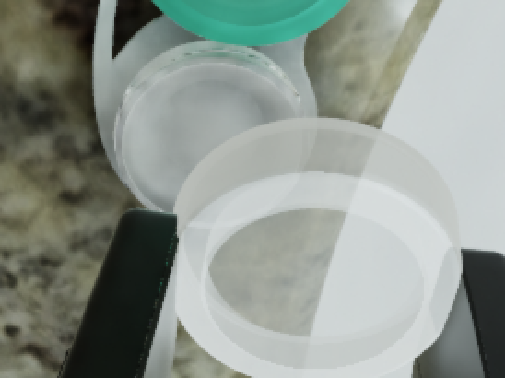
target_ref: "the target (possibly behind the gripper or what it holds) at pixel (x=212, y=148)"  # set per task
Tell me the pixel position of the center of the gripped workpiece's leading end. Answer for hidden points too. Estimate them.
[314, 242]

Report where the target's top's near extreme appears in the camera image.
[192, 57]

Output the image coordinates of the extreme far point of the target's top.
[230, 228]

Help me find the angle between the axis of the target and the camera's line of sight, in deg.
28°

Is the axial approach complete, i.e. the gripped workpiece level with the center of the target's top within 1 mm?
No

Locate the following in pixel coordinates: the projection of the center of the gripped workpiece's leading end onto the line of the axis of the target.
[223, 252]

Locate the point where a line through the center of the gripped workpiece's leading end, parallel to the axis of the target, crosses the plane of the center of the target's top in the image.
[285, 141]

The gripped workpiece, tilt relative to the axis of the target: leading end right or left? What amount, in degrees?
Right, 10°
